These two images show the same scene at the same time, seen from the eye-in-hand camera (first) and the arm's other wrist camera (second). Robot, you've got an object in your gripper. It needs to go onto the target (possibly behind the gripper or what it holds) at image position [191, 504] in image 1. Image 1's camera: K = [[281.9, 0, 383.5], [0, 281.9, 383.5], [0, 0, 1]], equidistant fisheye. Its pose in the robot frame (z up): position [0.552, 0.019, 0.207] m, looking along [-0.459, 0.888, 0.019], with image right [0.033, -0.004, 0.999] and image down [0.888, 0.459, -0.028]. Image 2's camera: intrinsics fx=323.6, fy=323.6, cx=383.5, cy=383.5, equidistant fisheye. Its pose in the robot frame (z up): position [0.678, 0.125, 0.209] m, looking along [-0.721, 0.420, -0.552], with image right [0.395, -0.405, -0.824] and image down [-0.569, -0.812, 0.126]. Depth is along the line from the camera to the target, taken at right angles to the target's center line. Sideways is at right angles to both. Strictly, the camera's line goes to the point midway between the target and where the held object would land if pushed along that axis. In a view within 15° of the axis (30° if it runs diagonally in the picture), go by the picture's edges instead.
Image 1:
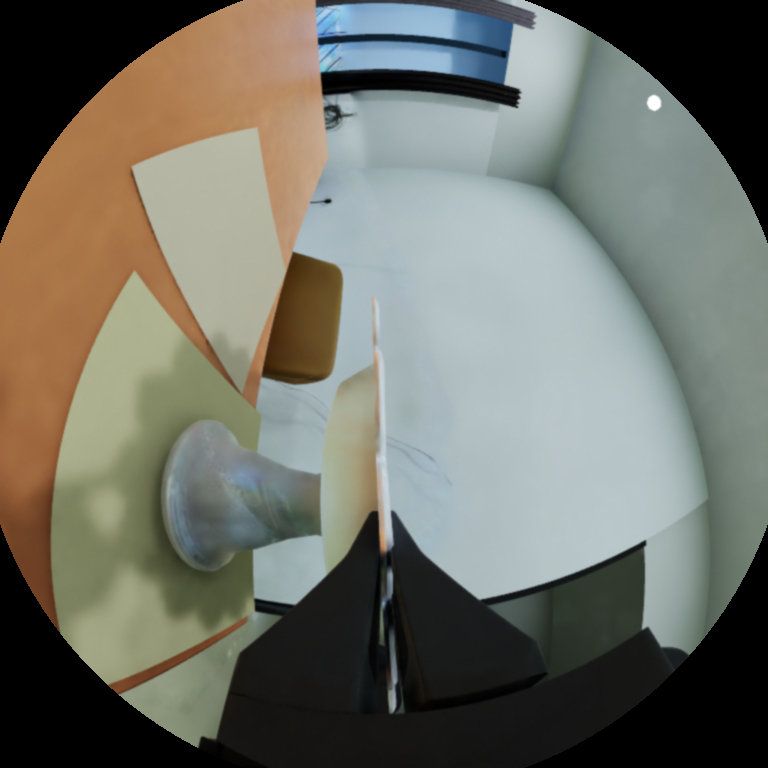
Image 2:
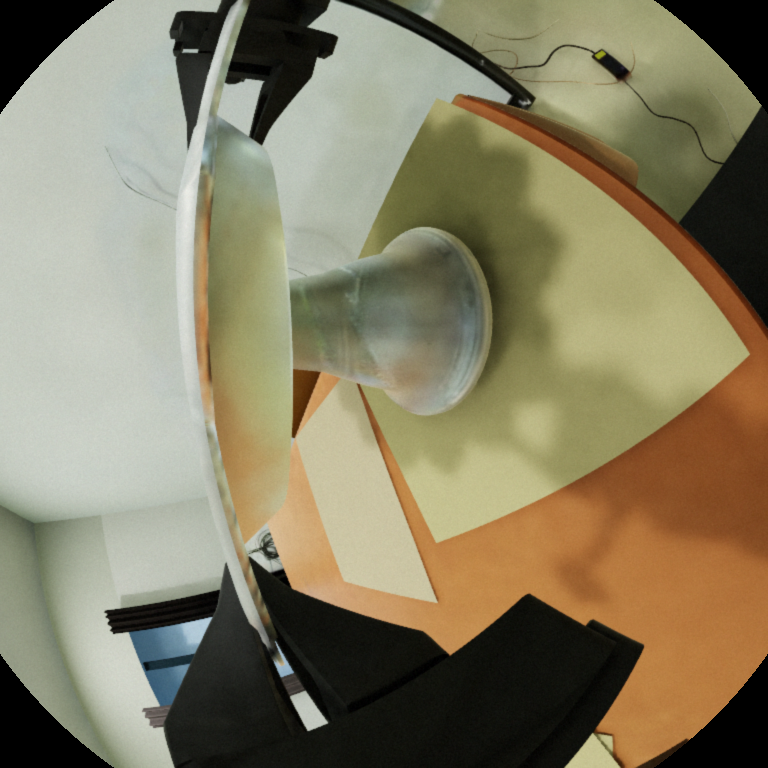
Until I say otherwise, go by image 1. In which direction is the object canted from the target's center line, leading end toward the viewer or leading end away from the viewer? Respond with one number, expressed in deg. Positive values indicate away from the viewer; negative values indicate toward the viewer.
-1.0
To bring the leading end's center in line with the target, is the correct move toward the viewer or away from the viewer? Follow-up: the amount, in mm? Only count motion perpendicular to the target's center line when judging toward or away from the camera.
Toward, 13.4 mm
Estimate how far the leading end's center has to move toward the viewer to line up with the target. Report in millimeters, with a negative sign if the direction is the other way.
13.4
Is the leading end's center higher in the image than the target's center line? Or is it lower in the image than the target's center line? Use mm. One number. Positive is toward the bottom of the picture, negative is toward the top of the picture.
-11.4
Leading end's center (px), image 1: (209, 495)
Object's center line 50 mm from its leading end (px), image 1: (256, 501)
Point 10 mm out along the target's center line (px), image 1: (199, 506)
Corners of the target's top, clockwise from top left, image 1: (135, 269), (262, 415), (255, 611), (78, 695)
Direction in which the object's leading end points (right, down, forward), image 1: [-1.00, 0.03, -0.04]
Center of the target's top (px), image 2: (445, 323)
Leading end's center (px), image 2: (418, 321)
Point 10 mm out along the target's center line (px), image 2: (436, 323)
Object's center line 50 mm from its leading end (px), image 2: (361, 321)
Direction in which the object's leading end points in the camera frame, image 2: [0.83, -0.12, 0.54]
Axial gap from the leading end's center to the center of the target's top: 11.7 mm
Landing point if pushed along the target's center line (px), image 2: (430, 321)
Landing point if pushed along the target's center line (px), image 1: (200, 494)
